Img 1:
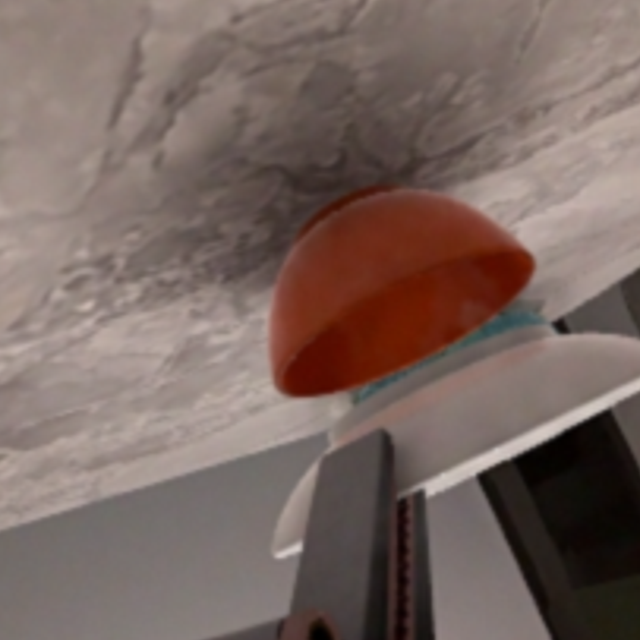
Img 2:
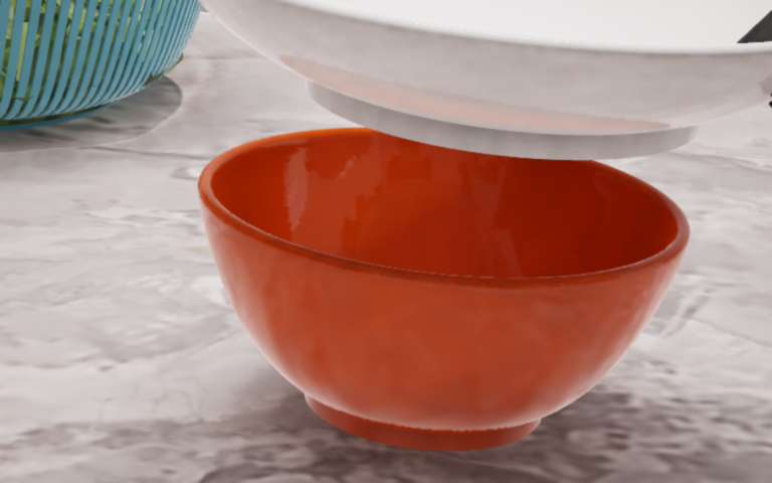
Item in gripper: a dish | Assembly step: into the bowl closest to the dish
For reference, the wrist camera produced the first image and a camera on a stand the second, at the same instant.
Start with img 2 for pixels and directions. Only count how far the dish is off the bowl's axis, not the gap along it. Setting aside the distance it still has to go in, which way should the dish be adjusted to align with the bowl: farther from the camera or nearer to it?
Farther

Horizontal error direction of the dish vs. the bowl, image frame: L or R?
R
